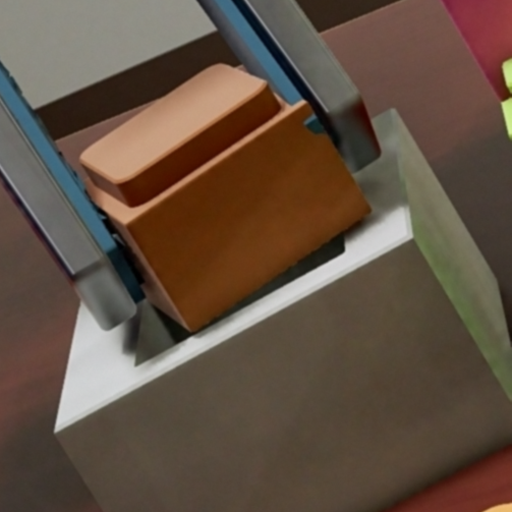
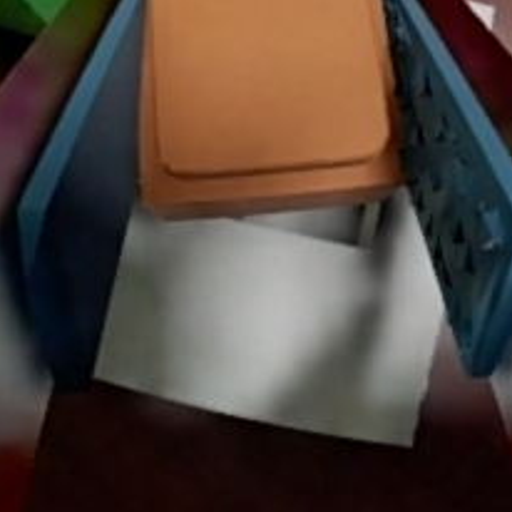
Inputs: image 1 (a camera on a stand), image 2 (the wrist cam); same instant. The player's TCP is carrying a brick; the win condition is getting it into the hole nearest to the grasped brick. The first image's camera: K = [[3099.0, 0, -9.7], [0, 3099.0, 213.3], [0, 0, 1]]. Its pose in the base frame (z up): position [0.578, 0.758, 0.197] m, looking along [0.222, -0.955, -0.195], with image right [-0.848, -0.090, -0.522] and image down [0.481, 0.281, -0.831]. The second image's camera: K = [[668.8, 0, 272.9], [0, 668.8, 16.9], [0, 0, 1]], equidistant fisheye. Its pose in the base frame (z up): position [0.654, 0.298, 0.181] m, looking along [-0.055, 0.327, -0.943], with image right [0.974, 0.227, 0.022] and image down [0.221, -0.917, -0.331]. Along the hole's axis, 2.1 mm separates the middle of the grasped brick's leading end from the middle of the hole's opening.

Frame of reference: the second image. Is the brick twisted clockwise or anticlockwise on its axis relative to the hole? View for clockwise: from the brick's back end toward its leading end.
Anticlockwise

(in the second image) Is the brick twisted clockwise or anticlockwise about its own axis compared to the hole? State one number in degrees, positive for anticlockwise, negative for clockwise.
19

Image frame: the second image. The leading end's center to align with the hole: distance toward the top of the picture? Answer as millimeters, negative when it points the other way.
-0.3

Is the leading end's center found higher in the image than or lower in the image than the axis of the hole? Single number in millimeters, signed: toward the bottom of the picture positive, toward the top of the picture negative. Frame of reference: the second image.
-0.3

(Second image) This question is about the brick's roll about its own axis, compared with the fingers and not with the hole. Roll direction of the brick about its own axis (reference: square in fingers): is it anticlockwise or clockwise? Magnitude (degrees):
Anticlockwise, 5°

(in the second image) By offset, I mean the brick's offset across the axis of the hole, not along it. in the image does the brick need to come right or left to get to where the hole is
right

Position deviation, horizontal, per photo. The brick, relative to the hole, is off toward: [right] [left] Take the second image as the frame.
Left

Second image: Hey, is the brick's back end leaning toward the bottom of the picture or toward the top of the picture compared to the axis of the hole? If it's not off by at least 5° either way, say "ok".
ok

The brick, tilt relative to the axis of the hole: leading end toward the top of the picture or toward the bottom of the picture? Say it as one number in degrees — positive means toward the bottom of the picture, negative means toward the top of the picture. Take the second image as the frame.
4
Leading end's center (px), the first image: x=250, y=252
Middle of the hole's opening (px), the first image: x=240, y=274
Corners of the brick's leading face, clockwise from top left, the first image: x=134, y=291, x=304, y=176, x=374, y=210, x=192, y=334
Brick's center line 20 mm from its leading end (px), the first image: x=182, y=141
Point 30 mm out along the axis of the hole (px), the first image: x=136, y=104
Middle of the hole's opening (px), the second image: x=282, y=113
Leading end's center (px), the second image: x=262, y=108
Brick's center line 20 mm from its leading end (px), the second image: x=264, y=64
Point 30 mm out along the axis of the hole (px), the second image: x=291, y=60
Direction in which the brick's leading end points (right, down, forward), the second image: [-0.03, 0.39, 0.92]
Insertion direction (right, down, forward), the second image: [-0.02, 0.33, 0.94]
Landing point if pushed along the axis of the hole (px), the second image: x=262, y=111
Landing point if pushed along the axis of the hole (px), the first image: x=257, y=264

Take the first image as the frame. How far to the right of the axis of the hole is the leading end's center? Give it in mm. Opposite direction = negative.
3.0

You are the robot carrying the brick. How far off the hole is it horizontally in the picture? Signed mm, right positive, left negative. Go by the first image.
+3.0 mm
